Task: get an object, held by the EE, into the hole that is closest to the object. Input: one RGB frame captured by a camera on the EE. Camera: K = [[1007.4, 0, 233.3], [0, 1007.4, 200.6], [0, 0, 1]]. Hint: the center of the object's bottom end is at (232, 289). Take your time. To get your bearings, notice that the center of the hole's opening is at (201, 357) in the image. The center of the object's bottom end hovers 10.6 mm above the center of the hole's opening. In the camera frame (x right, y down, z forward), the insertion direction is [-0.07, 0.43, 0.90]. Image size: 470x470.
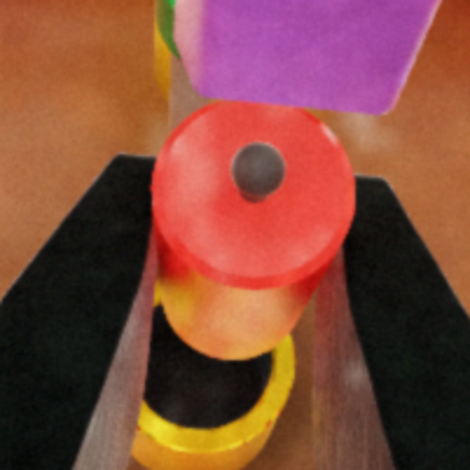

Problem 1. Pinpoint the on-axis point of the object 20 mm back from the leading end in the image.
(244, 234)
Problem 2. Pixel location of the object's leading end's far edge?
(244, 222)
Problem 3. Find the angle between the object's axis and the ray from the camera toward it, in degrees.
13 degrees
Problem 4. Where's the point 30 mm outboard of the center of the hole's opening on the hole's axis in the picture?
(218, 248)
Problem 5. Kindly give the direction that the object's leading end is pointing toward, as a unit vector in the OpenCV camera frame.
[-0.05, 0.30, 0.95]
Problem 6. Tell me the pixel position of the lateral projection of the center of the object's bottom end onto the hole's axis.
(206, 325)
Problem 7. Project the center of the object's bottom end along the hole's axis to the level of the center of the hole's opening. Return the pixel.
(225, 323)
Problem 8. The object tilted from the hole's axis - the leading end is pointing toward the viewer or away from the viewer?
away
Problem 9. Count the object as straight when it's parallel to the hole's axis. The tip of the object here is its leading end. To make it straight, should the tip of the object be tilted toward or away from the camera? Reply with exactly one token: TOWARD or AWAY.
TOWARD
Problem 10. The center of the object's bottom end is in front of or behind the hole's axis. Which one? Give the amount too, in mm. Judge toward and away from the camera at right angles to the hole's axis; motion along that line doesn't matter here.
behind, 4 mm
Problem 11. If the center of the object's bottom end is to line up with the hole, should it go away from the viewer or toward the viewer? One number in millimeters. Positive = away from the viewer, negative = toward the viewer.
-4
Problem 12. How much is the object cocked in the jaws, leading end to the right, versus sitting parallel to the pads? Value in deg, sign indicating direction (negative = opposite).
0
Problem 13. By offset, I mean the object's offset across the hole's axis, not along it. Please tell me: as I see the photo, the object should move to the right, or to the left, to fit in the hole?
To the left
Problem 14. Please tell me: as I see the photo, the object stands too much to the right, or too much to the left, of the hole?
Too much to the right
